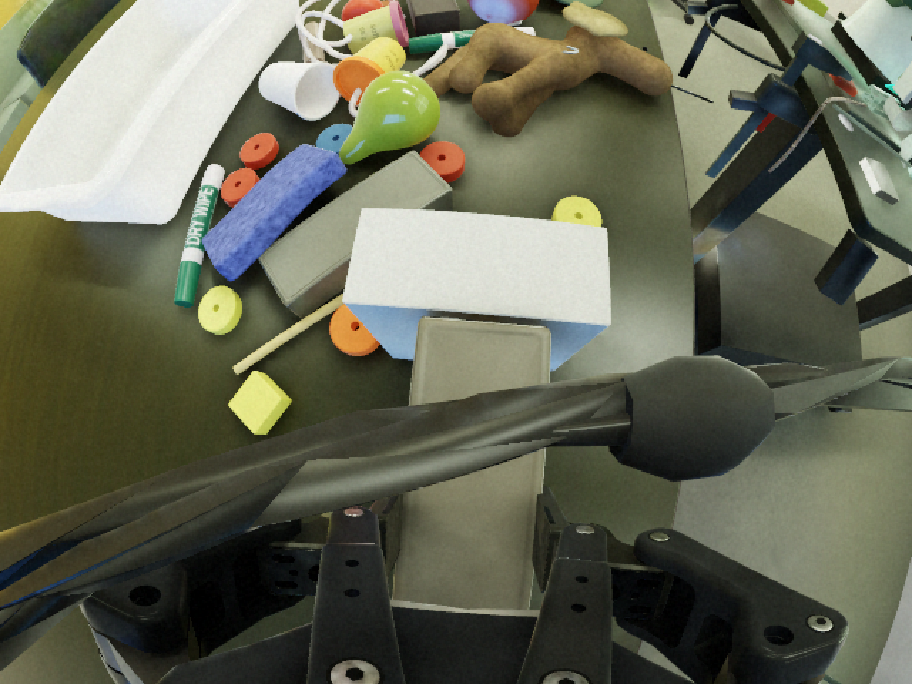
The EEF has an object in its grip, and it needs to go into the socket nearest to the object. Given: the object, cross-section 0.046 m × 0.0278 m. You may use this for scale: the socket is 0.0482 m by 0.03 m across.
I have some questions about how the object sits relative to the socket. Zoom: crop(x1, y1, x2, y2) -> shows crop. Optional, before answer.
crop(210, 164, 730, 684)
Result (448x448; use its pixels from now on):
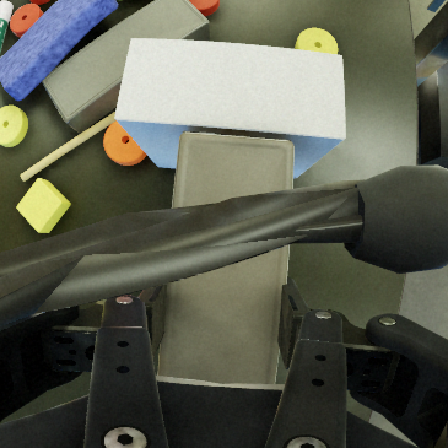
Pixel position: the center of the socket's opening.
[235, 144]
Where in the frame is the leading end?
[235, 144]
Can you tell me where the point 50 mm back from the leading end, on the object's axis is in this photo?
[226, 262]
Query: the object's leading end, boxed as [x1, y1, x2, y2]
[180, 130, 294, 156]
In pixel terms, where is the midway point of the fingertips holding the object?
[224, 295]
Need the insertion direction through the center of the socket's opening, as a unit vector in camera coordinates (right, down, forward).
[0.10, -0.97, 0.23]
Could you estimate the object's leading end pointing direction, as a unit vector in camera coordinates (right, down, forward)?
[0.09, -0.97, 0.24]
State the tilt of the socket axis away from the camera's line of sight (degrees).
75 deg
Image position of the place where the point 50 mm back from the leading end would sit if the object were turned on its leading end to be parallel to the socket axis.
[225, 262]
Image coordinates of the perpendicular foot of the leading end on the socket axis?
[234, 152]
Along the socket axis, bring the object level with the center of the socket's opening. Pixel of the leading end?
[236, 135]
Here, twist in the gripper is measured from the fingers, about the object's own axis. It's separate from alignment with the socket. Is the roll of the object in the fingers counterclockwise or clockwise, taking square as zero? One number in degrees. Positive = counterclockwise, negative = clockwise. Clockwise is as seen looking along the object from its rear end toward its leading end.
-2
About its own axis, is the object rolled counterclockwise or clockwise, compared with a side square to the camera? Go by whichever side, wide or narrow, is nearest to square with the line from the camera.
clockwise
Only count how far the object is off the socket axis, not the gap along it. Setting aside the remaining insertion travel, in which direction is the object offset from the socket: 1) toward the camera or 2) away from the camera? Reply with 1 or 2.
1
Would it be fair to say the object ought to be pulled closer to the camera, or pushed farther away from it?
pushed
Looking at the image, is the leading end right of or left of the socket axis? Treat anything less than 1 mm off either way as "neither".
neither
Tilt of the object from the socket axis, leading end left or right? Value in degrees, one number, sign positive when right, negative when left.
-1
